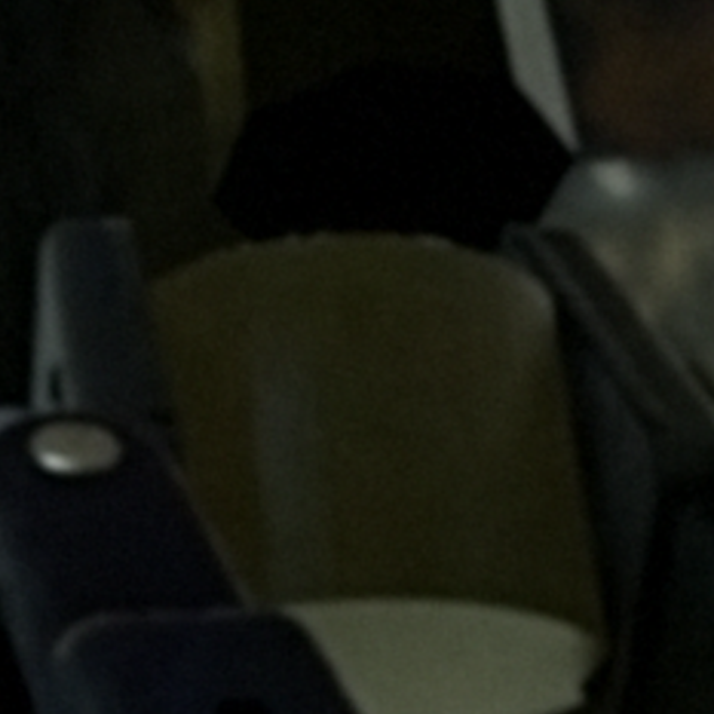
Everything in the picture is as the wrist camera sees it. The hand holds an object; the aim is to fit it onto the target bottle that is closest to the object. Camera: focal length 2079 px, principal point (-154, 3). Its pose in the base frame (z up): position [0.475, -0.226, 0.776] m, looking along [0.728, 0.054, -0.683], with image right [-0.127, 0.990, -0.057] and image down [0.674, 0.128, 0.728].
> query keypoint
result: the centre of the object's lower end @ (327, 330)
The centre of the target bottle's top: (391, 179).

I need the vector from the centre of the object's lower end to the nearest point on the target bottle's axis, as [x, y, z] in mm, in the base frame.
[-7.1, 3.7, 0.0]

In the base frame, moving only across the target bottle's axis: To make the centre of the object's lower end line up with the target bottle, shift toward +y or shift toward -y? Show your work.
Move to the right ≈ 6.1 mm, along [-0.37, 0.93, 0.00]
Move further from the camera ≈ -5.2 mm, along [0.93, 0.37, 0.00]
y: 6.1 × 0.93 + -5.2 × 0.37 = 3.7 mm
=> +y

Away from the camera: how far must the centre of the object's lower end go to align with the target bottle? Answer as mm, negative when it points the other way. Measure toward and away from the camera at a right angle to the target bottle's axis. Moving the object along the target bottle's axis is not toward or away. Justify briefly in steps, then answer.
Leading end at (327, 330), target bottle at (391, 179)
Gap along the axis ≈ 9.3 mm
Pushed straight on, it lands at (315, 229)
Its miss has a component of 41.5 px further from the camera
Scale that way ≈ 8.04 px/mm
Offset = 41.5 / 8.04 = 5.2 mm
=> -5.2

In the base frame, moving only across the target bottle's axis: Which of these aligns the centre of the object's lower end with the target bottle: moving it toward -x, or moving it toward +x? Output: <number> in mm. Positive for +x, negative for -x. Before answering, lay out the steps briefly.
Move to the right ≈ 6.1 mm, along [-0.37, 0.93, 0.00]
Move further from the camera ≈ -5.2 mm, along [0.93, 0.37, 0.00]
x: 6.1 × -0.37 + -5.2 × 0.93 = -7.1 mm
=> -7.1

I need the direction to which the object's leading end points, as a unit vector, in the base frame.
[-0.15, -0.04, -0.99]

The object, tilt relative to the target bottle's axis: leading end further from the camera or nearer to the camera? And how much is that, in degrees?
Nearer, 9°

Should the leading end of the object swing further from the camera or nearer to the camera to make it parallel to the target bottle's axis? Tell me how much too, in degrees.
Further, 9°

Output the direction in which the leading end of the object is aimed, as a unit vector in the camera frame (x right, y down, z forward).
[0.04, -0.83, 0.56]

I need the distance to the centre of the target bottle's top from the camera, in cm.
16.1 cm

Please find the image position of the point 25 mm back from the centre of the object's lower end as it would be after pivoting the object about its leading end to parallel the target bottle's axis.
(365, 647)
